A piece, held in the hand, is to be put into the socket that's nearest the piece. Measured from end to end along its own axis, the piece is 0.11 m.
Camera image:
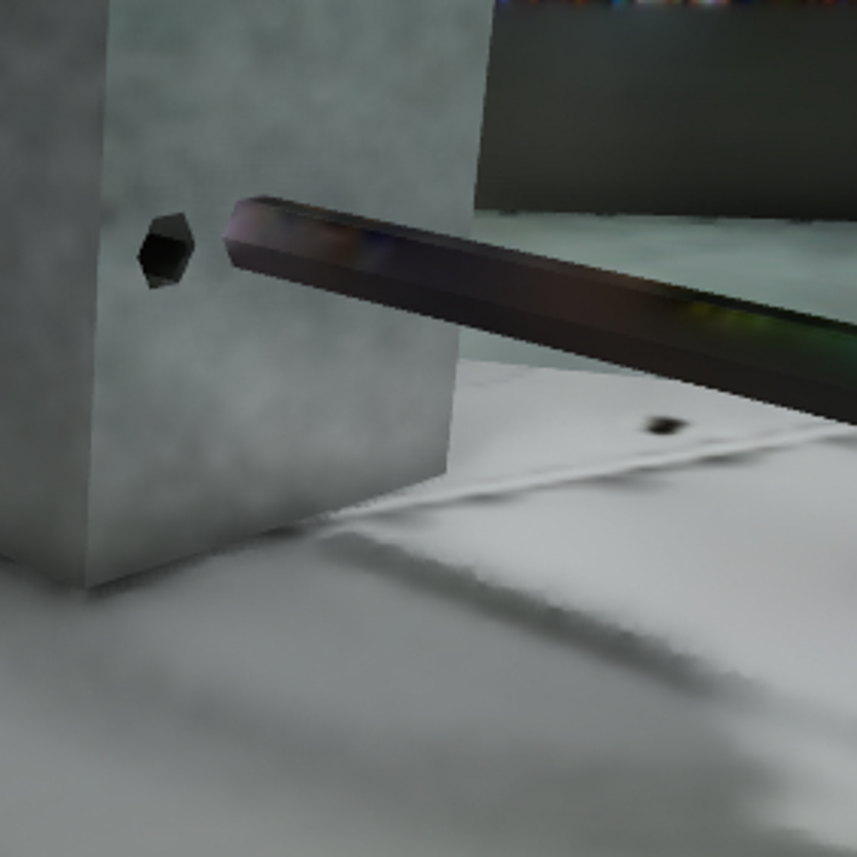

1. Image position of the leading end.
(247, 230)
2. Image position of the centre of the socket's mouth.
(166, 251)
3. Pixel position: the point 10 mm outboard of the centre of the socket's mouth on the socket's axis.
(267, 277)
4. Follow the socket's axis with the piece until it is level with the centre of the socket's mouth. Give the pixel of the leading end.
(163, 210)
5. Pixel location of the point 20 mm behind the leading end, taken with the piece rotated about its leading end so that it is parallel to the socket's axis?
(480, 288)
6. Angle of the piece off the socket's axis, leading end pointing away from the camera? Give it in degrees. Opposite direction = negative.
0
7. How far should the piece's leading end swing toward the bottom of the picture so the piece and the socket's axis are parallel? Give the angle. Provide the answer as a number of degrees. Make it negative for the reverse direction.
0
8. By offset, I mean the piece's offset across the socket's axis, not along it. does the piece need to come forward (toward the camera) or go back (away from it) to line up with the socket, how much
back, 1.6 mm
